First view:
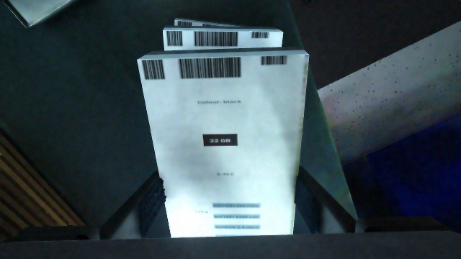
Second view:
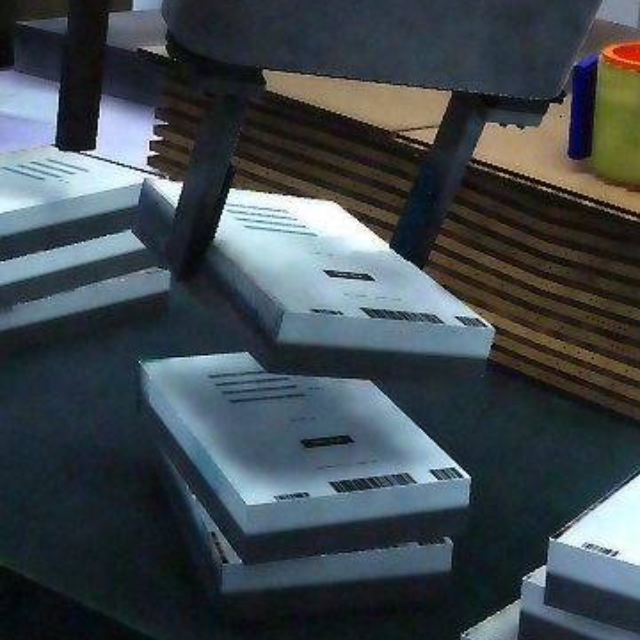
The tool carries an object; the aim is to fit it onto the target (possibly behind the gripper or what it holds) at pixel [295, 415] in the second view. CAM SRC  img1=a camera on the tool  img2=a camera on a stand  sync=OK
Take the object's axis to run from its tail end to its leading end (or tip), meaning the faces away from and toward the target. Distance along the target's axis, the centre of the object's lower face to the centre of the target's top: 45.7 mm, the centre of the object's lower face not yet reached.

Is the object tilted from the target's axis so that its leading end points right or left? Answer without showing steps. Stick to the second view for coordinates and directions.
left

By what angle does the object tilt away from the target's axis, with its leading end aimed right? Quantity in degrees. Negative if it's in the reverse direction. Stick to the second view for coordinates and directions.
-11

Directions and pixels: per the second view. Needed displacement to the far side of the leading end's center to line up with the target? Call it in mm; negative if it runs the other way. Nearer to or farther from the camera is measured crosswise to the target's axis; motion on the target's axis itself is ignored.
-3.4

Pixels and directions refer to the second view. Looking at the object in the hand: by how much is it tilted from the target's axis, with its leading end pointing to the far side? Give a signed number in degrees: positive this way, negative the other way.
-1

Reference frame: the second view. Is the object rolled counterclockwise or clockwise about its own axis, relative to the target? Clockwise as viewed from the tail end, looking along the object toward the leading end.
counterclockwise

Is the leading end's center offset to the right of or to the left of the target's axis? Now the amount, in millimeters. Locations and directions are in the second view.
left, 1.1 mm

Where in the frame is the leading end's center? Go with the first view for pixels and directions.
x=229, y=158

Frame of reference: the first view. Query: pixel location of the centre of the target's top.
x=222, y=124

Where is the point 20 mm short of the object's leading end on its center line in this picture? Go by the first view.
x=228, y=175

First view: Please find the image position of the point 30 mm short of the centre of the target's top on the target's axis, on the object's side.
x=227, y=143

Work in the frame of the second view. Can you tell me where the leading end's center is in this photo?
x=297, y=306

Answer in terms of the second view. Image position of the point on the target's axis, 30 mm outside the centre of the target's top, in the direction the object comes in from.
x=298, y=345

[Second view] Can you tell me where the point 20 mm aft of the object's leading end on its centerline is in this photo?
x=309, y=259

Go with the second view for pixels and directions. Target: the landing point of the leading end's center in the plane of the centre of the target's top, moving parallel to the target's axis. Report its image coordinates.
x=292, y=412

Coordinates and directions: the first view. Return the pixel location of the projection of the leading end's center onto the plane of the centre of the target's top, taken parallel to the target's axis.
x=222, y=128
